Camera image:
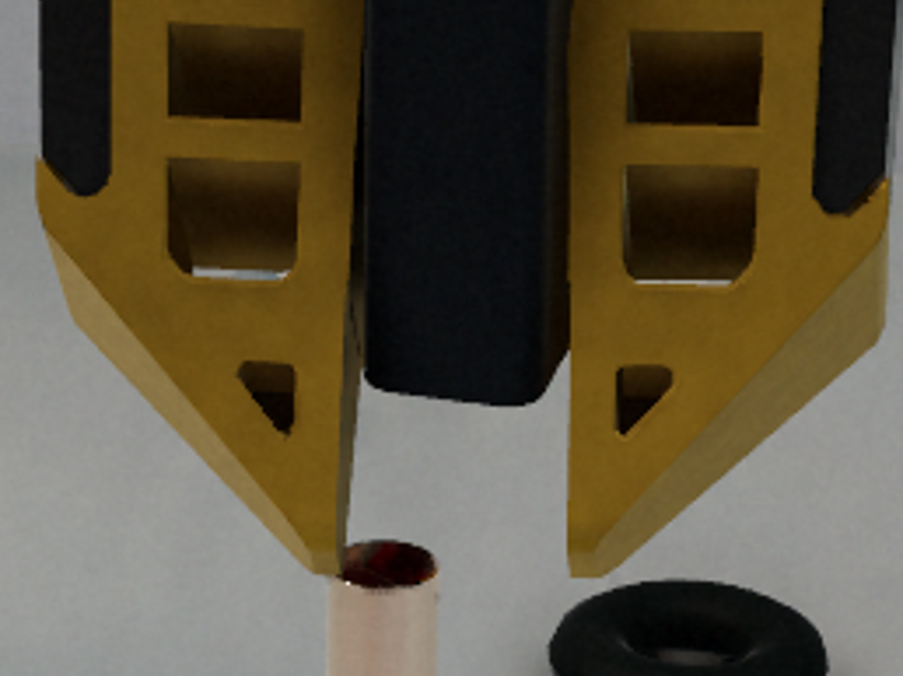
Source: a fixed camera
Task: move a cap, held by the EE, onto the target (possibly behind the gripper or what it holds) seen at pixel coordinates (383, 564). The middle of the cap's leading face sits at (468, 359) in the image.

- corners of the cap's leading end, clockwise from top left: (403, 309), (579, 331), (534, 411), (355, 388)
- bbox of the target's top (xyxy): [326, 538, 440, 589]
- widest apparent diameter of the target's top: 114 px
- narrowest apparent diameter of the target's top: 51 px
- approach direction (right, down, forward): [-0.01, 0.89, 0.46]
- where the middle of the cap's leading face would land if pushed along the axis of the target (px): (463, 555)
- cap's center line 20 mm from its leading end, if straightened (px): (473, 133)
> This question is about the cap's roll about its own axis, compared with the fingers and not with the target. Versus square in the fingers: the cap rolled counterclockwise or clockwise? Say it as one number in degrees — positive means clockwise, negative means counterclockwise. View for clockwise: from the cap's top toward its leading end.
11
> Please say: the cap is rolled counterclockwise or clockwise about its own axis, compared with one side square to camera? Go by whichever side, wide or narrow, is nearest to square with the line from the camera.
clockwise
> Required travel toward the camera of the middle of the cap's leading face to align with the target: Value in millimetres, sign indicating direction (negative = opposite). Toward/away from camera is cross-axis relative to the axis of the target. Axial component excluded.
2
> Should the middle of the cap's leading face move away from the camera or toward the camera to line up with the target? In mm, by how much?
2 mm toward
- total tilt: 2°
